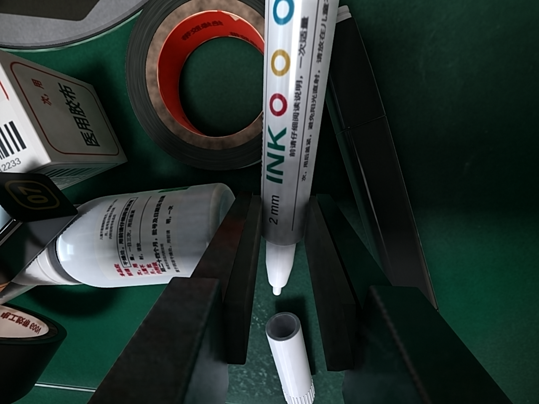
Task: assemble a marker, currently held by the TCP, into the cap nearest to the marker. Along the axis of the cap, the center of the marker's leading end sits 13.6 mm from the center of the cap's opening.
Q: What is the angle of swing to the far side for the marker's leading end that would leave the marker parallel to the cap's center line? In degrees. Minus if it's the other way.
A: -15

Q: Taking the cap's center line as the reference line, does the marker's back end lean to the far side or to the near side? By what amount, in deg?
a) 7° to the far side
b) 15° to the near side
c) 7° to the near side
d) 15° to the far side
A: b

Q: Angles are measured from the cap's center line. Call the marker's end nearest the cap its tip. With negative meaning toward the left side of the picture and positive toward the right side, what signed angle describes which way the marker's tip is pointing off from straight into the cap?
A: -12°

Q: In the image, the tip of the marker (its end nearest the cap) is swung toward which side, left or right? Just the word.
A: left

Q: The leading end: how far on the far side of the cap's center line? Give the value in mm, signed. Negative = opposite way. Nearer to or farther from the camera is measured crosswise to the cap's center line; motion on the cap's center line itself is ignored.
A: 3.1

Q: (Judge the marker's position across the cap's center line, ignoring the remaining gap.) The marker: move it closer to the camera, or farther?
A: Closer
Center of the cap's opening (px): (282, 325)
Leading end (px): (276, 293)
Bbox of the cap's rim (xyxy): [269, 314, 296, 337]
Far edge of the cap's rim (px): (280, 315)
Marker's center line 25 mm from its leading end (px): (280, 247)
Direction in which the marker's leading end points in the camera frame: [-0.04, 0.85, 0.52]
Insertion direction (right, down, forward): [0.21, 0.93, 0.30]
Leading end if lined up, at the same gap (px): (276, 299)
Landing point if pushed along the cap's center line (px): (283, 319)
